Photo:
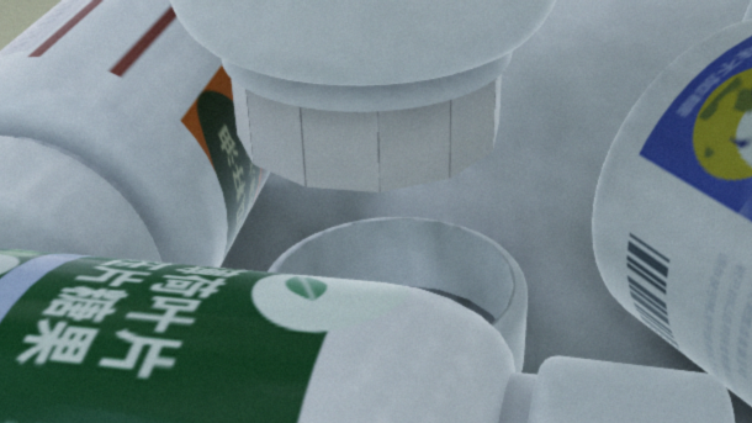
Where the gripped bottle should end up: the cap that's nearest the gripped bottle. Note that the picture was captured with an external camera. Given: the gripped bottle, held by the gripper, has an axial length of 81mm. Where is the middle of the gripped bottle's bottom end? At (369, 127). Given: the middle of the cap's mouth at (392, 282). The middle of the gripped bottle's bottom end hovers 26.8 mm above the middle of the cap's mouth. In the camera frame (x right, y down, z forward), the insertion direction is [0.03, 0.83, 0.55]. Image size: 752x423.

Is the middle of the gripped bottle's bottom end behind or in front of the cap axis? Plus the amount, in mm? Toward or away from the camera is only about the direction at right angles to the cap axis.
in front, 3.2 mm
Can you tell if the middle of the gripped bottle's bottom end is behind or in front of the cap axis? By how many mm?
in front, 3.2 mm
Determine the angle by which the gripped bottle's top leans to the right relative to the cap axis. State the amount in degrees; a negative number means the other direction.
+1.3
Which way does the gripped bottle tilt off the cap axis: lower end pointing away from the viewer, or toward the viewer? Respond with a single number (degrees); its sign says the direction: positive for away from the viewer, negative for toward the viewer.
+0.5
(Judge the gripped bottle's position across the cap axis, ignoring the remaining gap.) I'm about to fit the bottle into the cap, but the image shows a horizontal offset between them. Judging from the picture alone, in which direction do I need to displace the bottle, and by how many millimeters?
Right, 2.0 mm.
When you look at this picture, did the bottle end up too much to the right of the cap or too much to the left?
left
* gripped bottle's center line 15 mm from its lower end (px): (365, 16)
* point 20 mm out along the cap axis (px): (386, 161)
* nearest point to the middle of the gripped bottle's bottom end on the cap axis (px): (384, 116)
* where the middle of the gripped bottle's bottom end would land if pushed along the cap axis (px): (379, 295)
